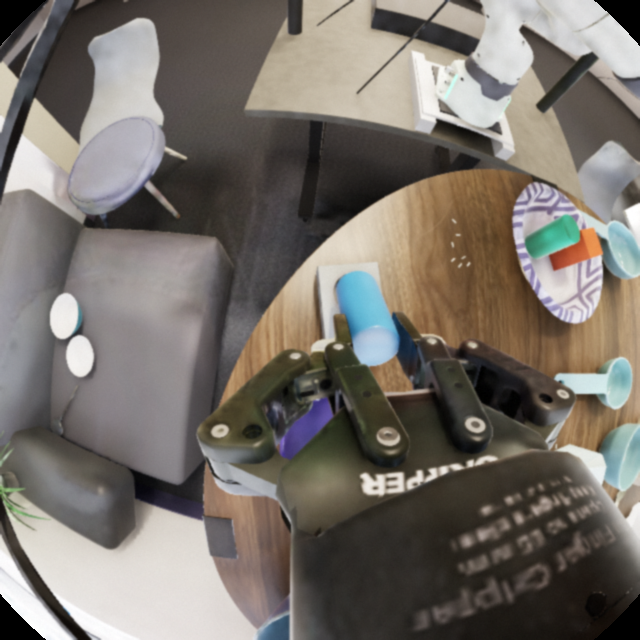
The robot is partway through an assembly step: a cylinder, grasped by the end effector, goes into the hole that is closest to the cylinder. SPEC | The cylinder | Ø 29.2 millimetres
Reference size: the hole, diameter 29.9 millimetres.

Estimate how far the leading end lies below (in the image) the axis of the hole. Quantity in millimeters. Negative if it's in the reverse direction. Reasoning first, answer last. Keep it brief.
Leading end at x=356, y=288, hole at x=353, y=292
Gap along the axis ≈ 14.5 mm
Pushed straight in, it lands at x=353, y=292
Its miss has a component of 0.5 px down in the image
Scale that way ≈ 1.32 px/mm
Offset = 0.5 / 1.32 = 0.4 mm
So: 0.4

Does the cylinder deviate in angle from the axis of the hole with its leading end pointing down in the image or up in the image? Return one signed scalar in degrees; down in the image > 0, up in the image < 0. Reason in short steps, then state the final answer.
Leading end at x=356, y=288
50 mm back along its center line: x=370, y=335
If it were straight, that would be at x=374, y=269
The difference has a component of 62.8 px down in the image
At about 1.84 px/mm, that's 62.8 / 1.84 = 34.1 mm
Its upper end leans asin(34.1 / 50) = 43° that way, so its leading end points up in the image
So: -43

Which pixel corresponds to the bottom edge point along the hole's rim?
x=353, y=312

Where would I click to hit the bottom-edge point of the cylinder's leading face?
x=354, y=306

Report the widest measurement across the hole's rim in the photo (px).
40

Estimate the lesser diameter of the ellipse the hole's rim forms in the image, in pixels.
39

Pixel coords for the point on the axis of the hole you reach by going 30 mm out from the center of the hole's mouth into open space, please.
x=361, y=283

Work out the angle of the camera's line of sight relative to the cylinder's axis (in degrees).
33

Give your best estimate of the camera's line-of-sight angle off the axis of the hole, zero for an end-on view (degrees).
15
